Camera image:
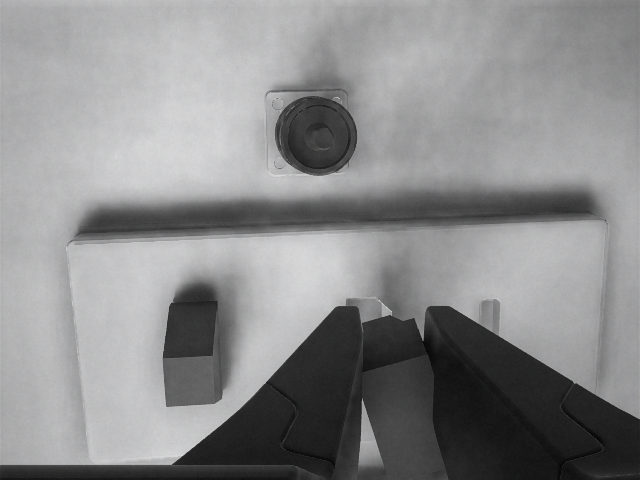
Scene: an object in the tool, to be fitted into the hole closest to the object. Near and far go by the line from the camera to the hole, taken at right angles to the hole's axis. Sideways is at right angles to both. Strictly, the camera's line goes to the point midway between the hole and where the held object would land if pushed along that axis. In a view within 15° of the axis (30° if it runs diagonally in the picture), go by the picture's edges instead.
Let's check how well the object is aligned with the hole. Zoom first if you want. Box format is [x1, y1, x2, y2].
[310, 190, 530, 410]
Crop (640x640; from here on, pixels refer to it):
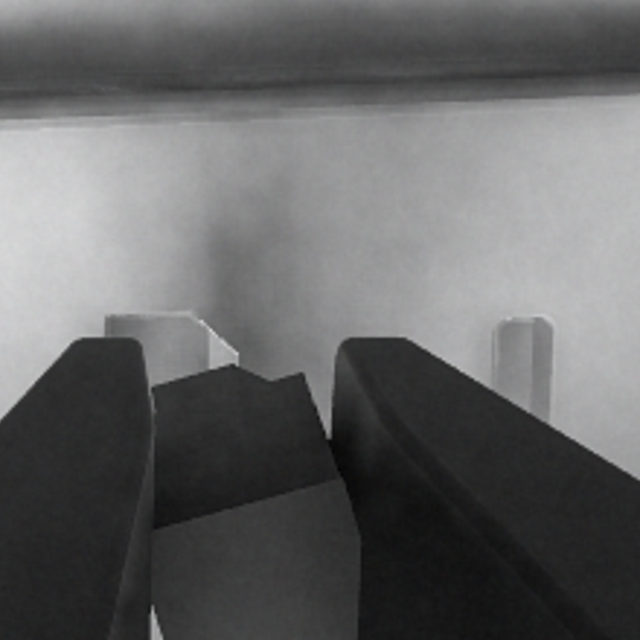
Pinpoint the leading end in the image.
(238, 476)
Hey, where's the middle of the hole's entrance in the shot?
(167, 429)
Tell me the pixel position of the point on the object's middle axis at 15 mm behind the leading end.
(263, 578)
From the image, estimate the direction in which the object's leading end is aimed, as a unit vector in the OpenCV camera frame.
[0.01, -0.24, 0.97]
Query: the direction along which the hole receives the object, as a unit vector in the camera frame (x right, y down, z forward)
[-0.10, -0.20, 0.97]
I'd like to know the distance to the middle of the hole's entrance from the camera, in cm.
13.9 cm
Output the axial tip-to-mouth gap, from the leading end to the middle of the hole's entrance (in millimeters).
10.2 mm
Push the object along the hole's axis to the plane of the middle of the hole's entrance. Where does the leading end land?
(209, 425)
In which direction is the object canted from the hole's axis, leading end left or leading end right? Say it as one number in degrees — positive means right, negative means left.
6.8
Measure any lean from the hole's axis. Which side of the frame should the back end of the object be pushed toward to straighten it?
Right
